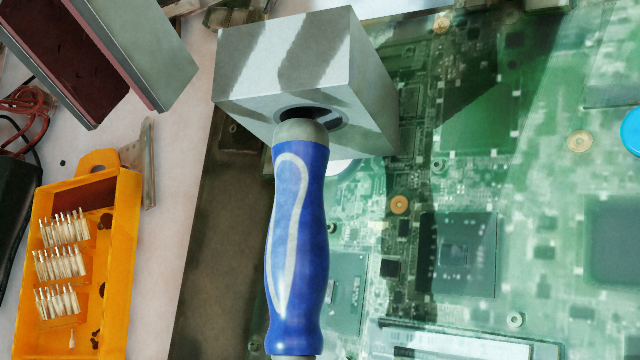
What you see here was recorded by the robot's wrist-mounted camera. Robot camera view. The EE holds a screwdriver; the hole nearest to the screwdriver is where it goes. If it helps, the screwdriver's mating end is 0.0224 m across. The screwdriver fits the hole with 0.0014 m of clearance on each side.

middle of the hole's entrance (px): (311, 119)
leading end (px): (301, 122)
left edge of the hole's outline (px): (279, 117)
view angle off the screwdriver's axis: 67 deg
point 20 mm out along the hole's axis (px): (308, 167)
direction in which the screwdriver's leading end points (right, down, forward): [0.02, -0.95, 0.30]
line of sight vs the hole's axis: 67 deg
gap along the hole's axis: 1 mm
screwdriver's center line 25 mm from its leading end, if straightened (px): (298, 182)
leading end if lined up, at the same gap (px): (310, 121)
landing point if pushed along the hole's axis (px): (301, 120)
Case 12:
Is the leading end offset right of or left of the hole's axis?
left
